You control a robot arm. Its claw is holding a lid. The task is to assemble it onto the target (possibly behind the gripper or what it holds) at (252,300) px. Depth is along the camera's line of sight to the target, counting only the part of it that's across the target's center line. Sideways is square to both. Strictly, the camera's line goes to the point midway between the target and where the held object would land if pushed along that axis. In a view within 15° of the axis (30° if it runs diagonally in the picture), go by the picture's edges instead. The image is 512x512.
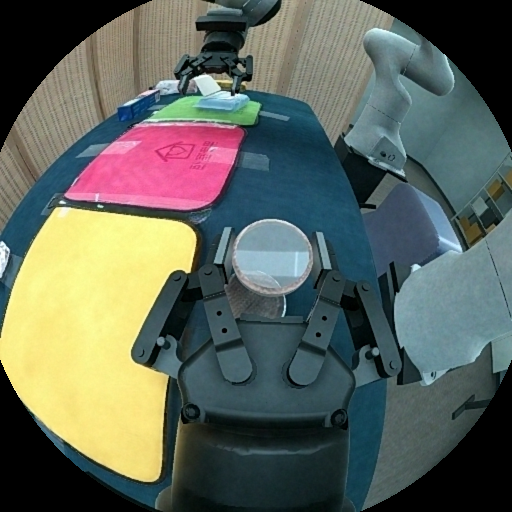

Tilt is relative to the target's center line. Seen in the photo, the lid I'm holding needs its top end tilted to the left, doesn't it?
No
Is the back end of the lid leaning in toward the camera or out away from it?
toward
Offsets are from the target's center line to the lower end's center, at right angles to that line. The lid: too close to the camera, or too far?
Too far
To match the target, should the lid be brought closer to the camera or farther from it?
Closer
